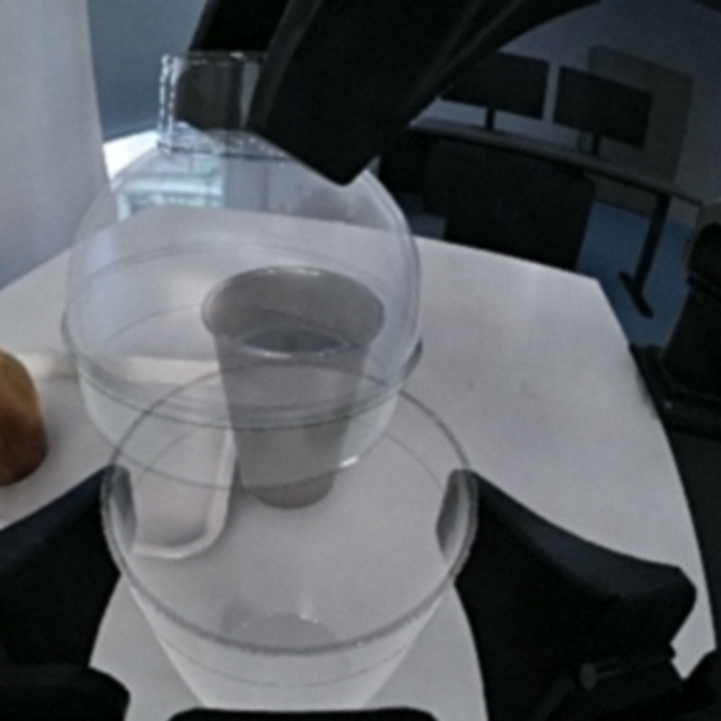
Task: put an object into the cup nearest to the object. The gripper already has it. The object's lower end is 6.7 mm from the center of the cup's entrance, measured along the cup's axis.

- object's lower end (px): [239, 372]
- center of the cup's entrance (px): [290, 472]
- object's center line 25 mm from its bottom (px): [245, 284]
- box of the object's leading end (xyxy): [82, 304, 393, 491]
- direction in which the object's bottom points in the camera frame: [-0.09, 0.82, 0.57]
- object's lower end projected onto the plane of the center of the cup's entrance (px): [240, 392]
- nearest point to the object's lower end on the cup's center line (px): [291, 451]

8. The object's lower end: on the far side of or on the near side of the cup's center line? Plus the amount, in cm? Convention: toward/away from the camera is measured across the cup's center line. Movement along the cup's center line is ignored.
2.9 cm to the far side

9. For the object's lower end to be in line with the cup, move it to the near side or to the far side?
near side

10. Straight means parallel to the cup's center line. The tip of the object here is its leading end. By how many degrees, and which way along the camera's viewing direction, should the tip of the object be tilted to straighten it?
2° away from the camera

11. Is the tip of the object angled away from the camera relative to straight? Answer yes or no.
no

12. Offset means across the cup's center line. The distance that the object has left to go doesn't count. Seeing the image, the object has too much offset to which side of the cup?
The left

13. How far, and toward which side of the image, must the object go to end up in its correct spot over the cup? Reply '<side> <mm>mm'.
right 12mm

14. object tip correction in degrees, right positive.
5

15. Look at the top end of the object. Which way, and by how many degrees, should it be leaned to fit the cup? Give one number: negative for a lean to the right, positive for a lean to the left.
+5°
